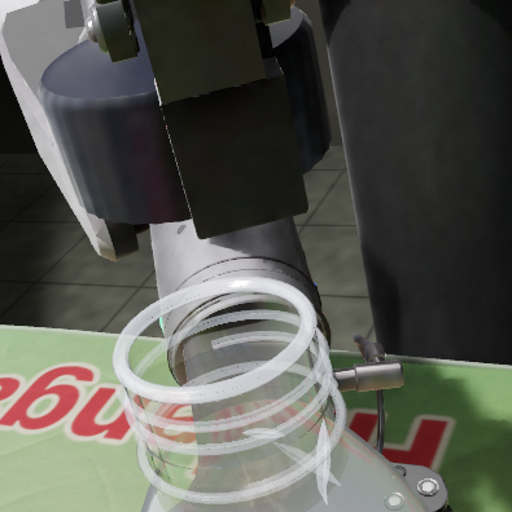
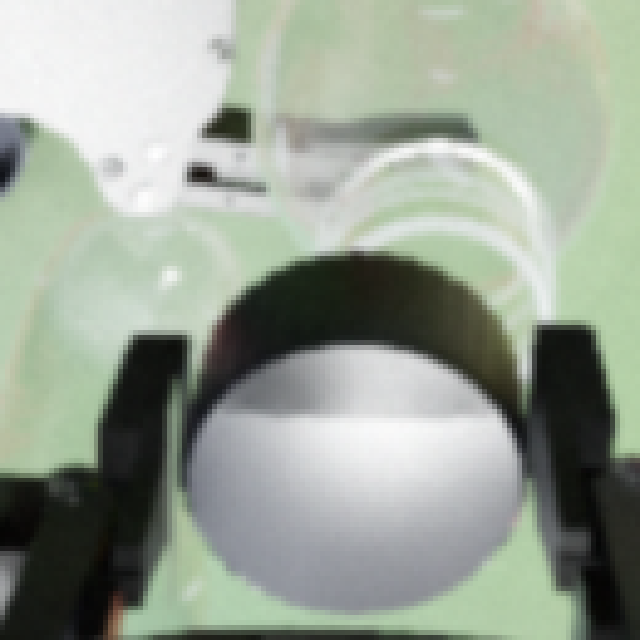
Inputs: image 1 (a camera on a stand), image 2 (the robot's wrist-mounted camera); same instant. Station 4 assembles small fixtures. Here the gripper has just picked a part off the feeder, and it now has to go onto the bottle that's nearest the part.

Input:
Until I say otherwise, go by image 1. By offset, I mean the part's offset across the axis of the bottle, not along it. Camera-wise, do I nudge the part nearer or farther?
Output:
nearer
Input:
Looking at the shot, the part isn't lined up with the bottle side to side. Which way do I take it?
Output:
Left
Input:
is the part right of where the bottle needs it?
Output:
yes
